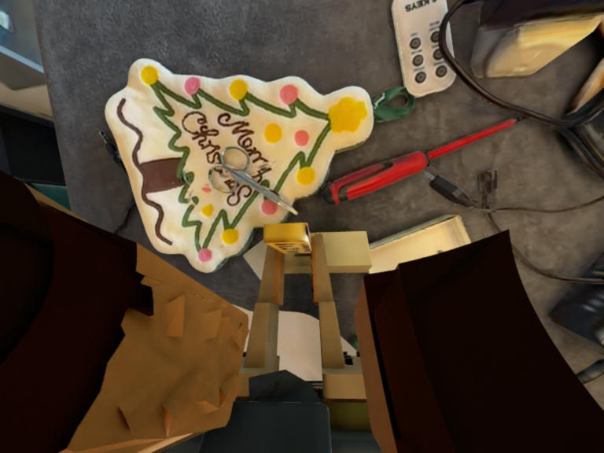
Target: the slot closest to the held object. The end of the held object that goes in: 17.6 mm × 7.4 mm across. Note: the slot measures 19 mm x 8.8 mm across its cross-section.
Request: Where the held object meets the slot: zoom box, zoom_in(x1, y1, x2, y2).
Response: zoom_in(250, 170, 360, 280)
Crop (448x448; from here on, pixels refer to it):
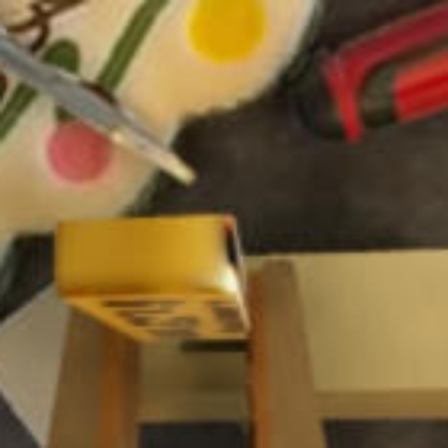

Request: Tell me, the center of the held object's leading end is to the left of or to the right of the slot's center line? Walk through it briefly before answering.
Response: Leading end at [191, 316], slot at [229, 326]
Gap along the axis ≈ 9.6 mm
Pushed straight in, it lands at [198, 339]
Its miss has a component of 33.2 px left
Scale that way ≈ 6.23 px/mm
Offset = 33.2 / 6.23 = 5.3 mm
=> Left

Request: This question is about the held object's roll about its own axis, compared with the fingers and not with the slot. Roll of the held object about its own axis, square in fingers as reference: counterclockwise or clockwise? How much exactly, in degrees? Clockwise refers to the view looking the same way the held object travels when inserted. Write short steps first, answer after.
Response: Across its leading end, its midline runs from [133, 317] to [250, 314]
Square in the fingers, that would run from [133, 318] to [250, 313]
So it's rolled about 1° clockwise
=> Clockwise, 1°

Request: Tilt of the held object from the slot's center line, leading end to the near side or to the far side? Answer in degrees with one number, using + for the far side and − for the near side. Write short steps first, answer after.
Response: If it were straight, the held object would be seen about 24° from end-on
It's seen about 9° from end-on
Its tail end leans 24 - 9 = 15° to the near side, so its leading end points to the far side
=> 15

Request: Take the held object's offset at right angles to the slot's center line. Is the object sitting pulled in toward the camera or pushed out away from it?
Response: Pulled in toward the camera, 0.9 mm.

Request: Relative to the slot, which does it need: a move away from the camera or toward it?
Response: away
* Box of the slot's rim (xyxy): [169, 299, 290, 353]
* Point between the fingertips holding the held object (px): [189, 288]
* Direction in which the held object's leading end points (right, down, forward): [0.08, 0.24, 0.97]
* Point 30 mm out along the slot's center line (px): [212, 236]
